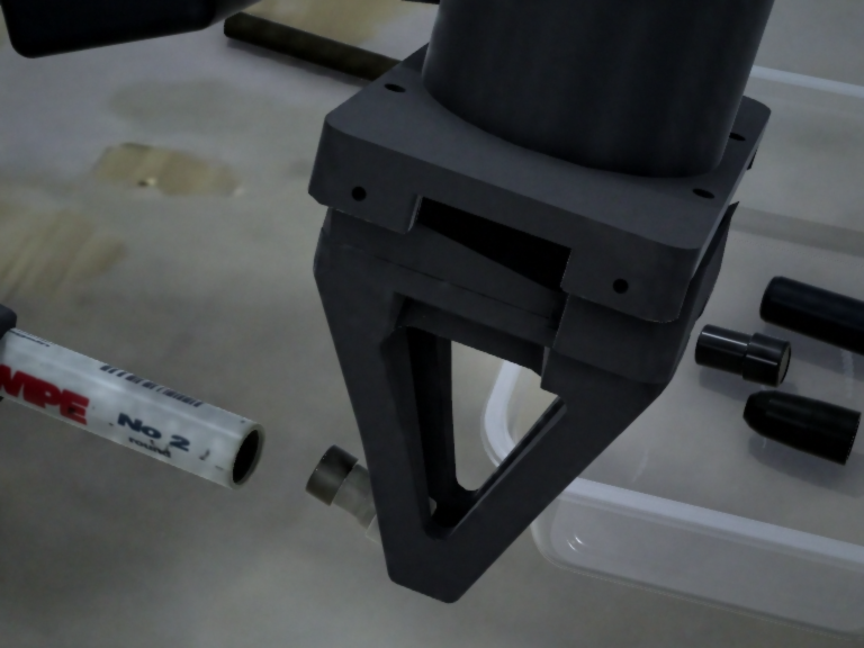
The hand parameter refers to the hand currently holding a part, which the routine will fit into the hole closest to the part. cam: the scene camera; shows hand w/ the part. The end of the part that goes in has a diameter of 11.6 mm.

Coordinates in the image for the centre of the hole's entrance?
(248, 457)

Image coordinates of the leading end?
(318, 467)

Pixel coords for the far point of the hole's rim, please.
(258, 461)

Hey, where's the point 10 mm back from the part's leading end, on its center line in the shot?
(360, 492)

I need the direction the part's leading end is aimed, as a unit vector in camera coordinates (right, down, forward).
[-0.85, -0.51, 0.09]

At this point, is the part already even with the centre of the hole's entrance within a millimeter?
No

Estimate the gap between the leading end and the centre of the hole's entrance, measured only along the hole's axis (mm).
14.3

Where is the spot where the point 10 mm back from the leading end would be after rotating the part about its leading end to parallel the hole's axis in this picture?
(362, 484)

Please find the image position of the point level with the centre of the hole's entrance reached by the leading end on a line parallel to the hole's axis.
(258, 443)

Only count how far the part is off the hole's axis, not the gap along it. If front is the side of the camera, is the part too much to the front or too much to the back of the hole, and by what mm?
Too much to the back, 2.3 mm.

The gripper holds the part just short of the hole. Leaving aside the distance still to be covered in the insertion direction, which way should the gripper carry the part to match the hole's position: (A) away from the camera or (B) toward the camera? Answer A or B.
B

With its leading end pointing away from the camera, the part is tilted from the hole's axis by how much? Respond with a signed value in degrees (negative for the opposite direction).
-14

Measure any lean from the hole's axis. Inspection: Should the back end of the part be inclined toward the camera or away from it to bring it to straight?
The back end should be inclined 14° toward the camera.

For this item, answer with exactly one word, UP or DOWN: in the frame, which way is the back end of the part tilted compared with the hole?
DOWN

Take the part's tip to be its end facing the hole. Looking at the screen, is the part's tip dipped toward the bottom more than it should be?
No
